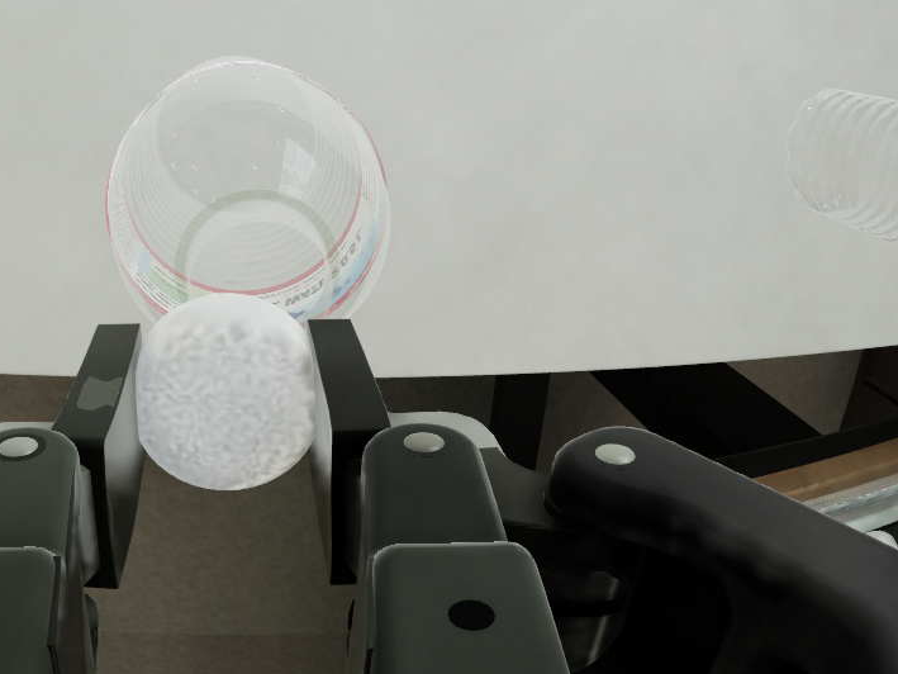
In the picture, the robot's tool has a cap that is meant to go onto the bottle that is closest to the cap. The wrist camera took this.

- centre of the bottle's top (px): x=260, y=291
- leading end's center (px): x=227, y=379
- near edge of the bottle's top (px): x=255, y=220
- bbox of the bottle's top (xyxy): [187, 220, 333, 358]
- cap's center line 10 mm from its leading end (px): x=226, y=407
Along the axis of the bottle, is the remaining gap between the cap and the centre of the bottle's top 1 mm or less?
no
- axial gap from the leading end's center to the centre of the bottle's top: 3.5 mm
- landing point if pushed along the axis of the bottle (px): x=227, y=369
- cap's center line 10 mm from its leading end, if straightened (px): x=227, y=409
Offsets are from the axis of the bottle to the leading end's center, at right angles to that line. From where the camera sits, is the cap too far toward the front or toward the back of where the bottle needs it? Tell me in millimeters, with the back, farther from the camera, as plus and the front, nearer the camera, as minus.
+12.6 mm
